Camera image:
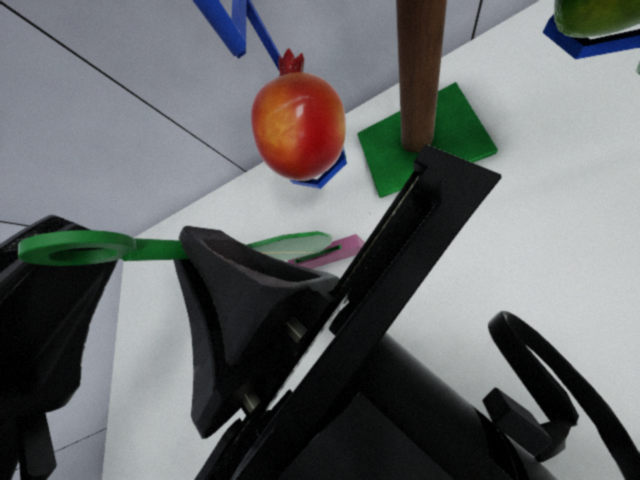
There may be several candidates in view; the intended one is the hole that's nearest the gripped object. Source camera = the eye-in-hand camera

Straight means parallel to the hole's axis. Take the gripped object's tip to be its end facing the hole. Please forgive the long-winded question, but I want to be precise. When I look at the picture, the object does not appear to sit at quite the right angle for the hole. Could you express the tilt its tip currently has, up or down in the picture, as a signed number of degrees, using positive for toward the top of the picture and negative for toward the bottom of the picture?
+9°
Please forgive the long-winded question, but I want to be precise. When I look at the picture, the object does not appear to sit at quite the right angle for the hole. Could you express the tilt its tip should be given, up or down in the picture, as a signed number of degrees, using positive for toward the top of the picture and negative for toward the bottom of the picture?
-9°
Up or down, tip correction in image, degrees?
Down 9°
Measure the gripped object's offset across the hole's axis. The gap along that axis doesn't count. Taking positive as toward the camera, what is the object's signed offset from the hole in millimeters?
+4.0 mm
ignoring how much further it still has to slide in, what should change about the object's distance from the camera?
make it farther
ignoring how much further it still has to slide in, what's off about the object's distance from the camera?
it's too close
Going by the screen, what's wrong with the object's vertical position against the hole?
It's high
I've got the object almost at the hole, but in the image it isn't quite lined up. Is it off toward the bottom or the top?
top
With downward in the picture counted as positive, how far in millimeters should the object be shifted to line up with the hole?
+4.6 mm
